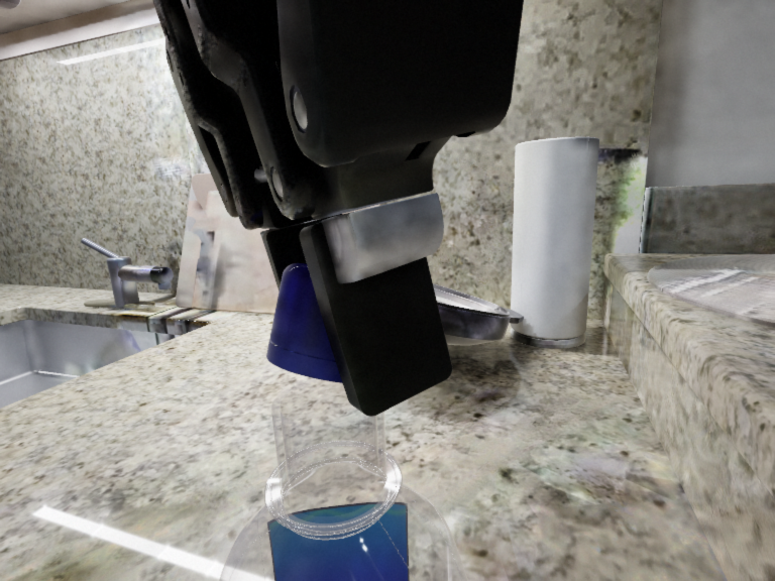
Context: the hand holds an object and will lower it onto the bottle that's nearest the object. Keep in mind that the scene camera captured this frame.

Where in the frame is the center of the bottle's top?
(328, 399)
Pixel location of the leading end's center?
(335, 366)
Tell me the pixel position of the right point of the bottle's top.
(383, 393)
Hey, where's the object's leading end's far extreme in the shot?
(330, 353)
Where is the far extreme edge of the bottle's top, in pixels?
(327, 376)
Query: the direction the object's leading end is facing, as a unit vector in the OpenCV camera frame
[-0.18, 0.98, 0.00]
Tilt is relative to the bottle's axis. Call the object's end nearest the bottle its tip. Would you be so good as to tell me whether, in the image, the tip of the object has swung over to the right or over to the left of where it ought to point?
It has swung 14° over to the left.
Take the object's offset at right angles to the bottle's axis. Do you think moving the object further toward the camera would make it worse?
No
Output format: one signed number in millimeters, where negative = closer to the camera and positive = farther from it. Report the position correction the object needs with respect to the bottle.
-3.2
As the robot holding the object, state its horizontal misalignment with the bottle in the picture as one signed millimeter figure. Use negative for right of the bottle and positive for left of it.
-2.0 mm
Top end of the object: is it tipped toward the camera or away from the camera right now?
away
